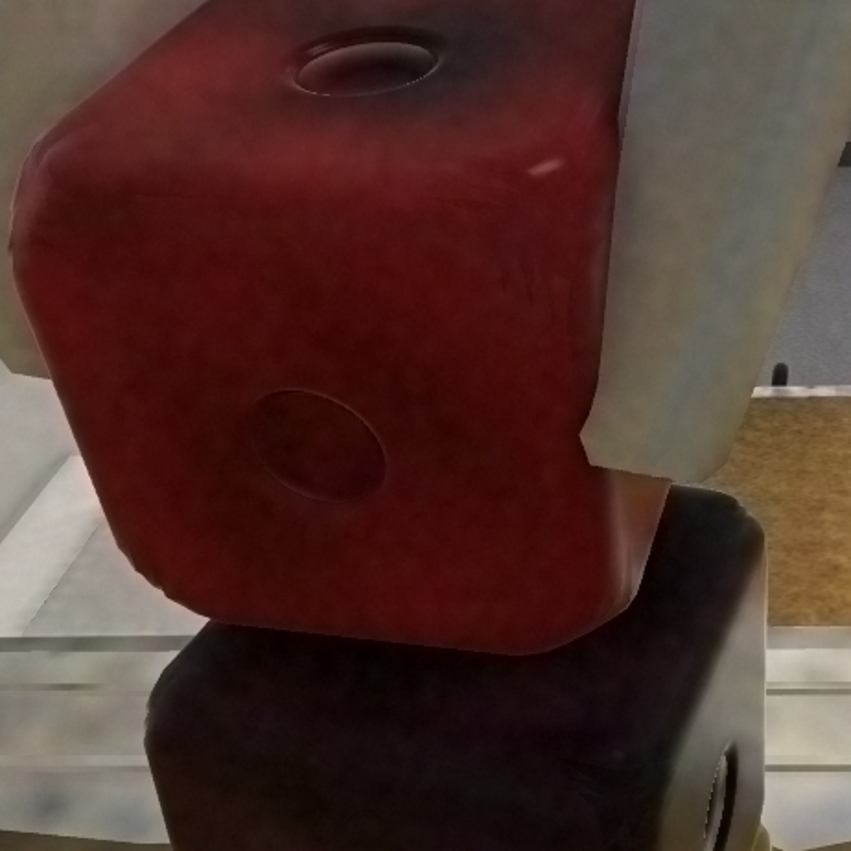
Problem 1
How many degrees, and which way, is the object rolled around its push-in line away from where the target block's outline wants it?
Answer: 5° counterclockwise.
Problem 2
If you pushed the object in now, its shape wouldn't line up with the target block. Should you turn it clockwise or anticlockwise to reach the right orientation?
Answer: Turn it clockwise.
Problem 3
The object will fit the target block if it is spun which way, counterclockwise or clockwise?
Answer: clockwise
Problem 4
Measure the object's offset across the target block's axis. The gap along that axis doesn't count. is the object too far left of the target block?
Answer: yes
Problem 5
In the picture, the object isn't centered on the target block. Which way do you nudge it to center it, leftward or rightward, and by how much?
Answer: Rightward, 1 mm
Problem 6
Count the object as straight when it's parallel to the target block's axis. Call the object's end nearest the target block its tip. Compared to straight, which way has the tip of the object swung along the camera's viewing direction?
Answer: Away from the camera
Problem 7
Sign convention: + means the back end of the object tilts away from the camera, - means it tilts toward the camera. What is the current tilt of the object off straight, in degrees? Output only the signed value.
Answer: -6
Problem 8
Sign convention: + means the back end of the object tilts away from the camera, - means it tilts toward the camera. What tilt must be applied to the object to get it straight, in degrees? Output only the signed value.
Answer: +6
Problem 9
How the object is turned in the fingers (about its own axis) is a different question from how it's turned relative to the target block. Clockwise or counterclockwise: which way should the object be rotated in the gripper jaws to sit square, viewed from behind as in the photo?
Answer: Clockwise
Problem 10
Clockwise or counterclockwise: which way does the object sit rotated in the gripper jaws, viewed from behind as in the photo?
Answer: Counterclockwise
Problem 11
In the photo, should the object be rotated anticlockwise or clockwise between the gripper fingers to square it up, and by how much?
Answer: It should be rotated 6° clockwise between the fingers.
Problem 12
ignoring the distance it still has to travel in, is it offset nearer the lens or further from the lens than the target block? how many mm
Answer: further from the lens, 5 mm
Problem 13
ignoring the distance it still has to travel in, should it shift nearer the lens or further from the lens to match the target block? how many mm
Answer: nearer the lens, 5 mm
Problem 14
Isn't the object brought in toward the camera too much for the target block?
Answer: No
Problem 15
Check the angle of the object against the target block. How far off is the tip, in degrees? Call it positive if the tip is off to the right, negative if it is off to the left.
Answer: +4°
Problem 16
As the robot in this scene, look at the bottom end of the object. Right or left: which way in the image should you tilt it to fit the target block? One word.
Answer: left
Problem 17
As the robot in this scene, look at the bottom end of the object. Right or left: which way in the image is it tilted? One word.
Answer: right
